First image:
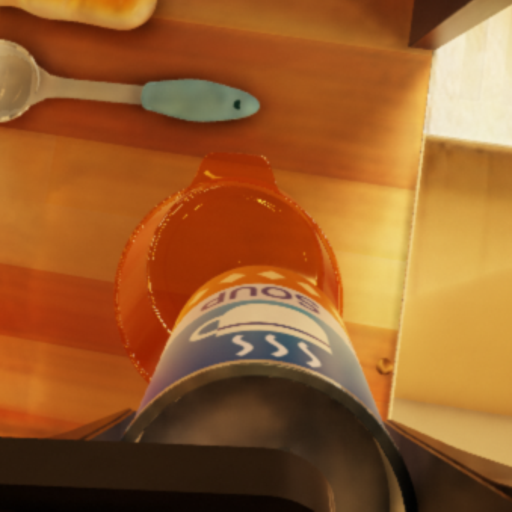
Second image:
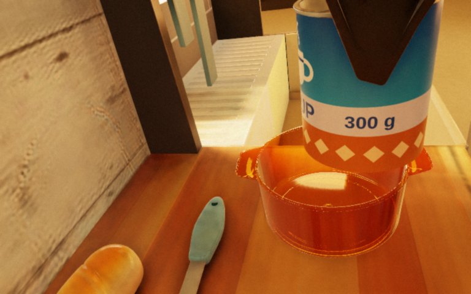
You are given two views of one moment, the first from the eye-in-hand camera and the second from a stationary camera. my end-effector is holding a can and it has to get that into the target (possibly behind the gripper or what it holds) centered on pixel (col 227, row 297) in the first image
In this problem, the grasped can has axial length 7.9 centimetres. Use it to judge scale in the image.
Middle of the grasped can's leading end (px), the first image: [259, 358]
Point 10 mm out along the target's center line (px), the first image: [224, 306]
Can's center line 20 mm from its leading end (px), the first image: [259, 387]
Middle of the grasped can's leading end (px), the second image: [360, 140]
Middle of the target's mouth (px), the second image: [327, 158]
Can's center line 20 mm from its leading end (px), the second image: [361, 109]
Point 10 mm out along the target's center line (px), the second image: [327, 143]
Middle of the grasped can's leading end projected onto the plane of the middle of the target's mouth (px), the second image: [360, 144]
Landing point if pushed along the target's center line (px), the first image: [259, 355]
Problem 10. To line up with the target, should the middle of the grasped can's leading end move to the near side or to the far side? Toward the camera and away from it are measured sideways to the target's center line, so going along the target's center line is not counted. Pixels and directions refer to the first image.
Near side
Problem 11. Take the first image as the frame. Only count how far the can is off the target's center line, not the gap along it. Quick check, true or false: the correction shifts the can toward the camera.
True
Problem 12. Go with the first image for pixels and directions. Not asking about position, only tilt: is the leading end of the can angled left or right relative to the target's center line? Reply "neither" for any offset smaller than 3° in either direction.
neither
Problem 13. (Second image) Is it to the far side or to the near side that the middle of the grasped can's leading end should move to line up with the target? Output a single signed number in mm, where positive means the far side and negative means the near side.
-15.4
